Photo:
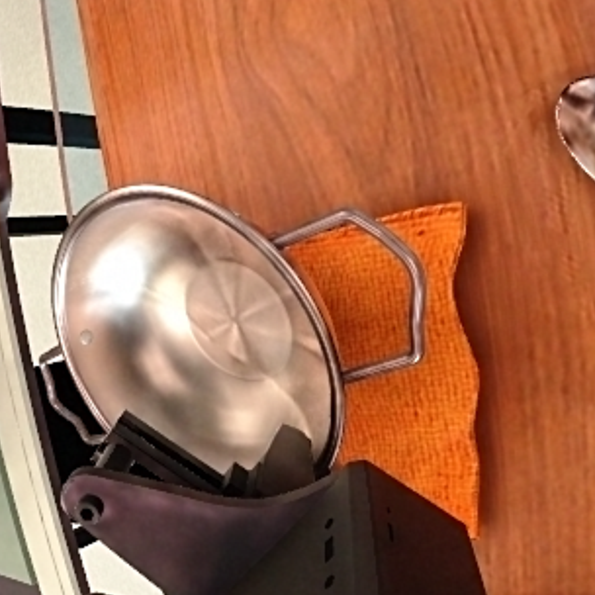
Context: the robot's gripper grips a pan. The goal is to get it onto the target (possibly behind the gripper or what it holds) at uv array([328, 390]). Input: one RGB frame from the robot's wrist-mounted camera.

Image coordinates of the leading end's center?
(237,321)

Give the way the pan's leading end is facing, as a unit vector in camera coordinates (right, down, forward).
[0.57, -0.43, 0.70]

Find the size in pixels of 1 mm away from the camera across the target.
2.6

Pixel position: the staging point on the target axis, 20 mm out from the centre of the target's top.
(296,404)

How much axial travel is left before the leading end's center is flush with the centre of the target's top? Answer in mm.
26 mm

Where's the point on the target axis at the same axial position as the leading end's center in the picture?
(286,409)

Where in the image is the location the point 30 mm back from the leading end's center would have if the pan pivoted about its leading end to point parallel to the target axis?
(169,335)

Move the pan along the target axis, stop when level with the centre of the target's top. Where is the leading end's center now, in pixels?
(283,311)

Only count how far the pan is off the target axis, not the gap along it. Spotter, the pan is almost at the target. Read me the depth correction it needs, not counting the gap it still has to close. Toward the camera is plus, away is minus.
+8 mm

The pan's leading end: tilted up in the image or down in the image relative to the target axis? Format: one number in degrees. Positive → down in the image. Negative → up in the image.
-16

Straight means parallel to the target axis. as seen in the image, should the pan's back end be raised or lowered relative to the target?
it should be raised.

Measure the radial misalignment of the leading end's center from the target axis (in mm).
30 mm
